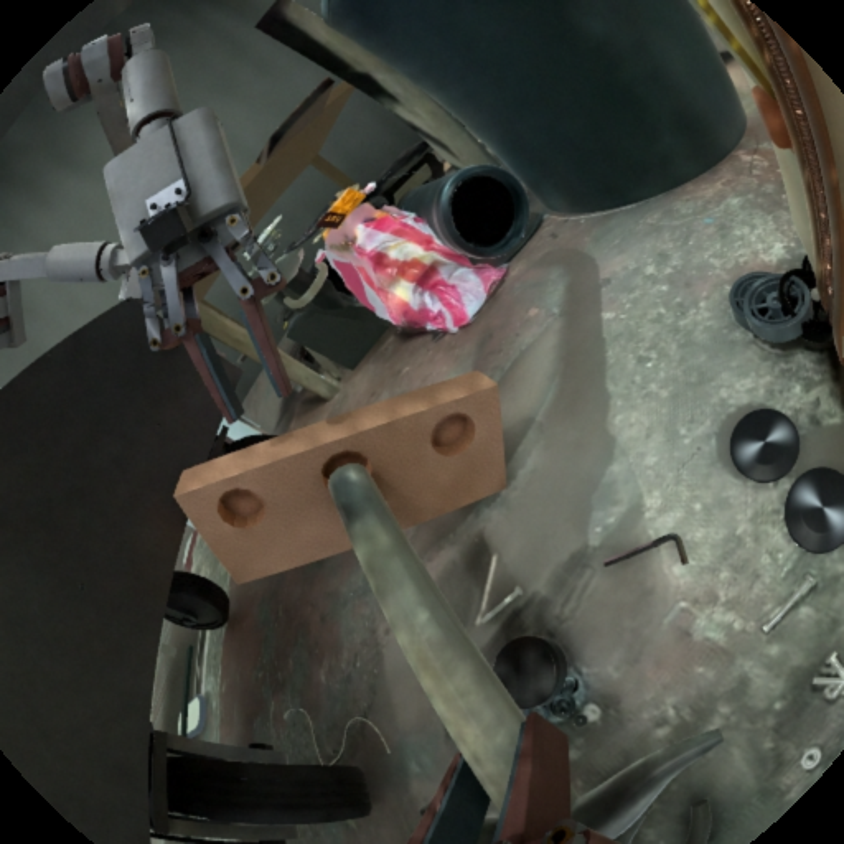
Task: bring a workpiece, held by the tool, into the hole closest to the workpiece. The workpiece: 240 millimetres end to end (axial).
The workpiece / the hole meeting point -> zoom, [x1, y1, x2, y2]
[280, 390, 490, 600]
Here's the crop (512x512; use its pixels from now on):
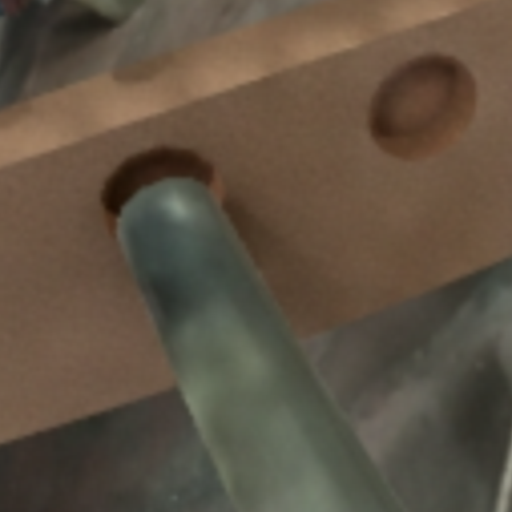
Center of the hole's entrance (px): [162, 202]
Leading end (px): [166, 215]
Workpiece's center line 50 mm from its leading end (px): [232, 362]
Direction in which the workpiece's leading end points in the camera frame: [-0.43, -0.55, 0.72]
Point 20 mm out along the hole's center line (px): [175, 245]
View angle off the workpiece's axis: 46°
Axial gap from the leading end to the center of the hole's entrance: 6 mm
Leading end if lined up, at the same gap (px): [166, 215]
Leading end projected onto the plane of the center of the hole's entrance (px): [162, 202]
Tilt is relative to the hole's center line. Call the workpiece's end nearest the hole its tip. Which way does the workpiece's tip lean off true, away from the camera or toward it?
Toward
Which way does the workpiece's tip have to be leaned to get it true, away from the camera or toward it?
Away
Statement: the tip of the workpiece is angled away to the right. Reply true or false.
false
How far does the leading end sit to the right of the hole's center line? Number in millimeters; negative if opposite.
0
